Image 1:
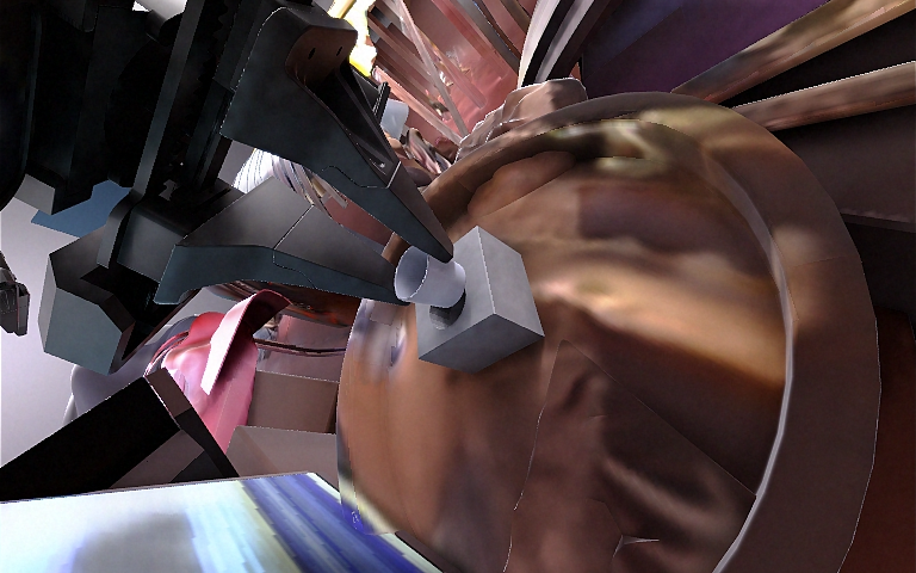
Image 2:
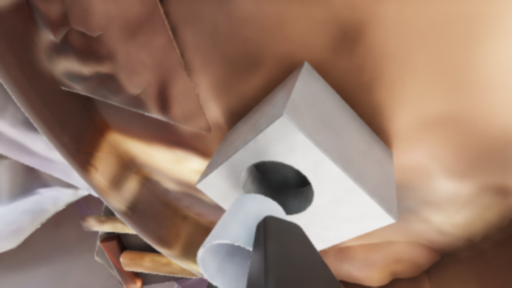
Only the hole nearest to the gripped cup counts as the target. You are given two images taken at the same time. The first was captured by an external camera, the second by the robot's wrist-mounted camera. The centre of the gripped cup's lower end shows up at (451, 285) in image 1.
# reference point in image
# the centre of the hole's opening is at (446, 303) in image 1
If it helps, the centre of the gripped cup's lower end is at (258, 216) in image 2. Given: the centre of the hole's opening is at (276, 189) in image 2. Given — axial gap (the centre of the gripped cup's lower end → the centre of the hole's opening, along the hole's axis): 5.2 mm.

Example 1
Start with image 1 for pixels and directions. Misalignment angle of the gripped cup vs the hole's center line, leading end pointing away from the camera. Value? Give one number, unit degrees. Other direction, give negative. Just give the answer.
-0.3
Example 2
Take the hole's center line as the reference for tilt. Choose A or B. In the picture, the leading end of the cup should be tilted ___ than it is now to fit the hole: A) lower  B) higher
A
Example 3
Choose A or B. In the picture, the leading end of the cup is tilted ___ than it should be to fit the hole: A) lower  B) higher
B
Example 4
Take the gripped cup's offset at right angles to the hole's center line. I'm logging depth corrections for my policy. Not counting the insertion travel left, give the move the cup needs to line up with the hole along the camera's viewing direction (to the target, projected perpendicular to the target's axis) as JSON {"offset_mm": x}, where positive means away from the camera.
{"offset_mm": 4}
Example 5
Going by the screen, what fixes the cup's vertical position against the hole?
Bring it lower
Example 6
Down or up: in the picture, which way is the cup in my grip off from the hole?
up
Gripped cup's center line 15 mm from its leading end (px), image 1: (420, 275)
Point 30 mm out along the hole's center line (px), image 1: (386, 277)
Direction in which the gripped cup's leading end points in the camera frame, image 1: [0.74, 0.26, 0.61]
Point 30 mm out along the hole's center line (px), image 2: (244, 284)
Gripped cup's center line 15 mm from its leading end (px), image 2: (242, 257)
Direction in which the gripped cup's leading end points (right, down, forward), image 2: [0.29, -0.51, 0.81]
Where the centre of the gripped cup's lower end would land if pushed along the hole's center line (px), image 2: (263, 203)
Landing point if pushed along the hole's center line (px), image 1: (460, 290)
